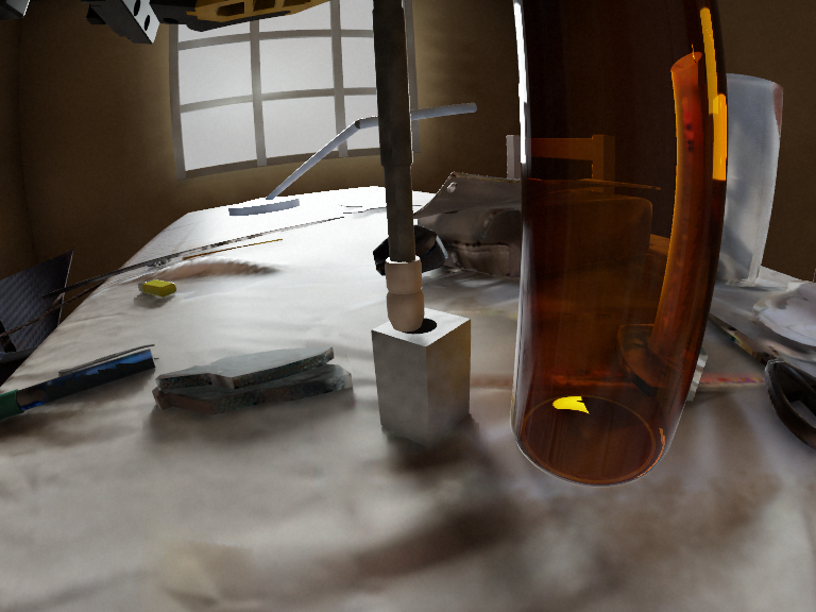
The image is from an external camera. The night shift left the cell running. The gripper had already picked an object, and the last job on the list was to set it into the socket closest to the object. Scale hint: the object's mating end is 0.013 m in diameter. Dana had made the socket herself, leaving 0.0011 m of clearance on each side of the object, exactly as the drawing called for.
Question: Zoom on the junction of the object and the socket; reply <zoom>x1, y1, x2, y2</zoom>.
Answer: <zoom>280, 170, 490, 380</zoom>
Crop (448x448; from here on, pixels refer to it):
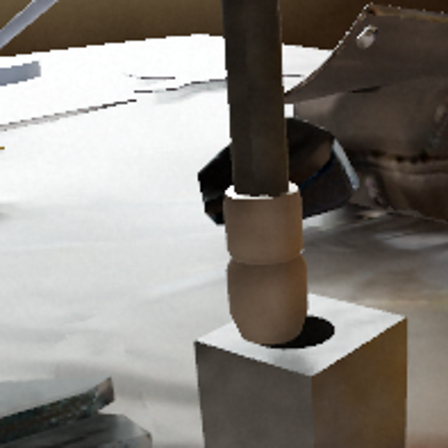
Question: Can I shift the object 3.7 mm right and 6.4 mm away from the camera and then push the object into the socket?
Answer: Yes. It's already straight, so go ahead.
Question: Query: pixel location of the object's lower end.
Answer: (270, 338)
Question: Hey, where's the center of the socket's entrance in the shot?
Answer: (291, 331)
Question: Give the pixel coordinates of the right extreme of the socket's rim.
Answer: (335, 328)
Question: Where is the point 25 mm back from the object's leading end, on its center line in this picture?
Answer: (262, 193)
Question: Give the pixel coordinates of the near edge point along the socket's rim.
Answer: (293, 349)
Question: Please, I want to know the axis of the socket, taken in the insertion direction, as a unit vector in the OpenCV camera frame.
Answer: [0.05, 0.93, 0.36]
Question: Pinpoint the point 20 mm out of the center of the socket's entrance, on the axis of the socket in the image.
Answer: (286, 222)
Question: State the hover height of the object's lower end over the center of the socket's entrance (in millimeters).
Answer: 1.7 mm
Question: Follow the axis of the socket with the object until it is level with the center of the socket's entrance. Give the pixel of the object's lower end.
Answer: (271, 347)
